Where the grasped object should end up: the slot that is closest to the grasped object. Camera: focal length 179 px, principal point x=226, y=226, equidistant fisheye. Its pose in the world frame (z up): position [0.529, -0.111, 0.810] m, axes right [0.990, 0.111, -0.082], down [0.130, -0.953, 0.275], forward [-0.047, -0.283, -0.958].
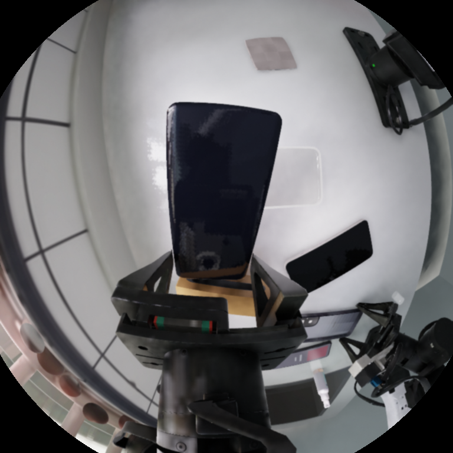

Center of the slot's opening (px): x=225, y=284
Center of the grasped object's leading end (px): x=210, y=277
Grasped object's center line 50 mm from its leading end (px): x=213, y=244
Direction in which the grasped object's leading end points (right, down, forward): [-0.10, 0.80, 0.59]
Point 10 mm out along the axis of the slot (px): x=226, y=277
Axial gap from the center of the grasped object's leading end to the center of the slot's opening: 2 mm
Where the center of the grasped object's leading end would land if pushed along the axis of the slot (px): x=210, y=279
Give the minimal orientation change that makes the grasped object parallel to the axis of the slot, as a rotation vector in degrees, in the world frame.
[-6, 0, 1]
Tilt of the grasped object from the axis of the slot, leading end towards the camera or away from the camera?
Away
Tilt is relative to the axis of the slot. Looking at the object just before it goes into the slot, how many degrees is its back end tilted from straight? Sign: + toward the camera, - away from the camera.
+6°
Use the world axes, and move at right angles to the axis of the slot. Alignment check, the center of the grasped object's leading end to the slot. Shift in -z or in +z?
+z
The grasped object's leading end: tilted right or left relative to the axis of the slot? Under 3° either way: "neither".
neither
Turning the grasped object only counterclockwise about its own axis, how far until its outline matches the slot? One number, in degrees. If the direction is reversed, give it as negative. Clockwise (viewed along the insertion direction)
-10
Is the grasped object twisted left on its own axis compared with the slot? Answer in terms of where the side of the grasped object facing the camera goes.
No
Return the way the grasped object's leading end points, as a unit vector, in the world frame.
[-0.03, -0.94, -0.33]
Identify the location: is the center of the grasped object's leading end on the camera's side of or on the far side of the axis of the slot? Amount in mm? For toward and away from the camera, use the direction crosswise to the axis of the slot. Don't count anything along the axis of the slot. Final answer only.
Far side, 5 mm
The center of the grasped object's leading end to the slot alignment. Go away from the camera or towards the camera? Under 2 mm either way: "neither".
Towards
